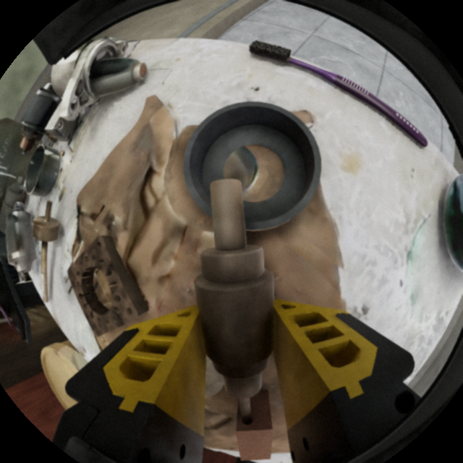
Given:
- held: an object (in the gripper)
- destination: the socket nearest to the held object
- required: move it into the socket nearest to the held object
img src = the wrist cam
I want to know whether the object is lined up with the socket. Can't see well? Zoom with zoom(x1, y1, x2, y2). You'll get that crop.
zoom(200, 340, 300, 440)
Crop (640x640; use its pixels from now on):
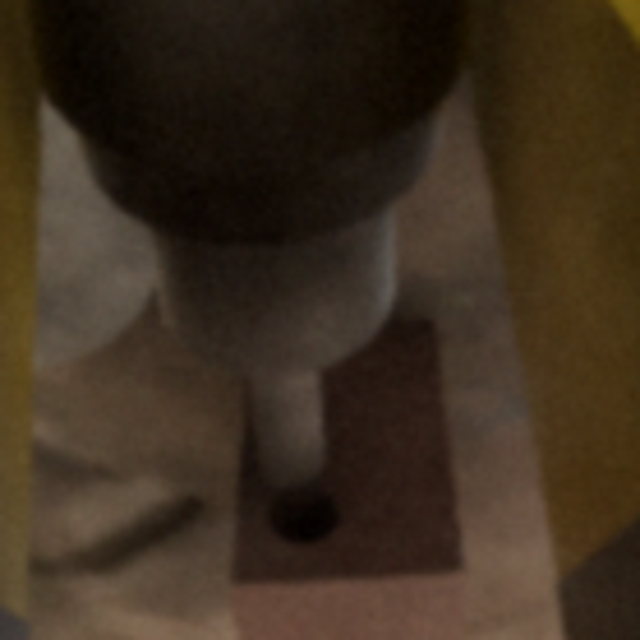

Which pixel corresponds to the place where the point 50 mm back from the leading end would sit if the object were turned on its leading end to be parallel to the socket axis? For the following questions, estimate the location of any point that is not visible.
x=263, y=141

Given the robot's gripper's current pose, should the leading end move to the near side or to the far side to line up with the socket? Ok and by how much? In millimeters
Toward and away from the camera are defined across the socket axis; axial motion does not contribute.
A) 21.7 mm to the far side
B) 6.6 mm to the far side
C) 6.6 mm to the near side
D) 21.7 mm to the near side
C

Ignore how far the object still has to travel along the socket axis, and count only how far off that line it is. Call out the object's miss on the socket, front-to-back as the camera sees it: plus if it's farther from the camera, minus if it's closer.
+6.6 mm

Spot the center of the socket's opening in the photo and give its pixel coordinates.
x=303, y=516

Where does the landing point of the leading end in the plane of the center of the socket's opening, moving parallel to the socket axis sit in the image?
x=293, y=474

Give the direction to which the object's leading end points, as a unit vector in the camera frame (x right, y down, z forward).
[0.08, 1.00, 0.05]

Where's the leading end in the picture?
x=292, y=466

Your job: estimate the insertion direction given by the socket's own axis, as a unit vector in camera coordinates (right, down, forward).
[0.08, 1.00, -0.05]

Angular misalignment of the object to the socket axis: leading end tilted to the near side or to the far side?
Far side

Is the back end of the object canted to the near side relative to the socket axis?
Yes

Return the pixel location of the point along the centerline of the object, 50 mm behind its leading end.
x=266, y=172

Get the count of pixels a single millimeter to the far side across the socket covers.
6.7
